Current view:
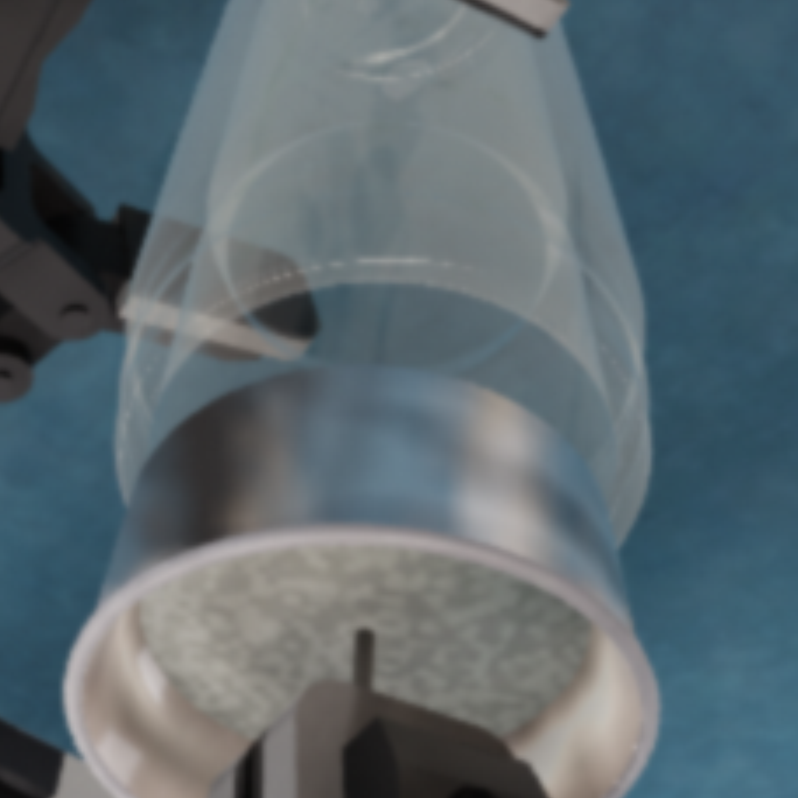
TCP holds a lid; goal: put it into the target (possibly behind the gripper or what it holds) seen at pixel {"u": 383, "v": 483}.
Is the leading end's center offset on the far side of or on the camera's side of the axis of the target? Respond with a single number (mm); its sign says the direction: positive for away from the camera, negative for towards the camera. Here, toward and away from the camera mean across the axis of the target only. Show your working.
Leading end at [368, 560], target at [383, 483]
Gap along the axis ≈ 19.7 mm
Pushed straight in, it lands at [373, 429]
Its miss has a component of 53.4 px towards the camera
Scale that way ≈ 6.73 px/mm
Offset = 53.4 / 6.73 = 7.9 mm
Answer: -7.9
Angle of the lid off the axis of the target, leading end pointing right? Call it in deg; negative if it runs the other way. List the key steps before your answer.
Leading end at [368, 560]
10 mm back along its center line: [364, 638]
If it were straight, that would be at [365, 638]
The difference has a component of 0.6 px left
At about 10.96 px/mm, that's 0.6 / 10.96 = 0.1 mm
Its rear end leans asin(0.1 / 10) = 1° that way, so its leading end points right
Answer: 1
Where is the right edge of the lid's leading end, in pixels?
[609, 567]
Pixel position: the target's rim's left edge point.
[147, 473]
